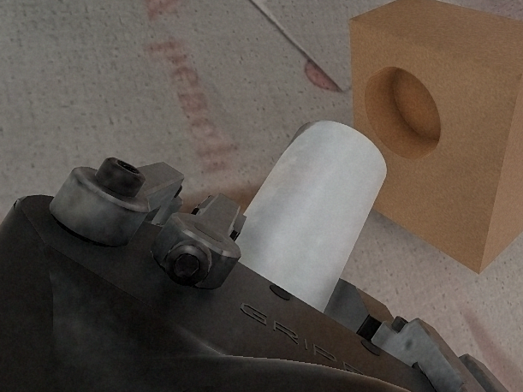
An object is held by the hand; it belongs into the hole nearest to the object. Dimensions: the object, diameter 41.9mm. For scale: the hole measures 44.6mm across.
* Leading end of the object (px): [339, 157]
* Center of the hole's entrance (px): [400, 115]
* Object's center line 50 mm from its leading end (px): [286, 254]
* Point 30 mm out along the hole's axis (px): [352, 143]
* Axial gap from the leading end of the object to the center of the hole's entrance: 35.9 mm
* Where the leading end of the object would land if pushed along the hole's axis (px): [395, 123]
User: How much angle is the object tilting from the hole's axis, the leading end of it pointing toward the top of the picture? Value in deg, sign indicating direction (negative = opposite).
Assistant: 24
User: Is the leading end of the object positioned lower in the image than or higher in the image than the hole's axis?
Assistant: Lower
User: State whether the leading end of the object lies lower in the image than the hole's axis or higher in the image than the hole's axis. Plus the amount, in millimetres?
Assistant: Lower, 2.4 mm
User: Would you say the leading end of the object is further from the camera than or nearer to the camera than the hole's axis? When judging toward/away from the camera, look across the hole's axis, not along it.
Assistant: Further
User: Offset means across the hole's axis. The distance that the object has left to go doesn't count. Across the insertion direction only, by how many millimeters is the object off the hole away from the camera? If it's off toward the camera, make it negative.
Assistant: +5.4 mm
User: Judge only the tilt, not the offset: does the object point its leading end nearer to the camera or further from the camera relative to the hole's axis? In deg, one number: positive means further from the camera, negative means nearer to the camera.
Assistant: 8
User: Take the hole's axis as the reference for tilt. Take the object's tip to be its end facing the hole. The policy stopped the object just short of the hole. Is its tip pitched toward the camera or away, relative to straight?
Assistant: Its tip is pitched away from the camera.
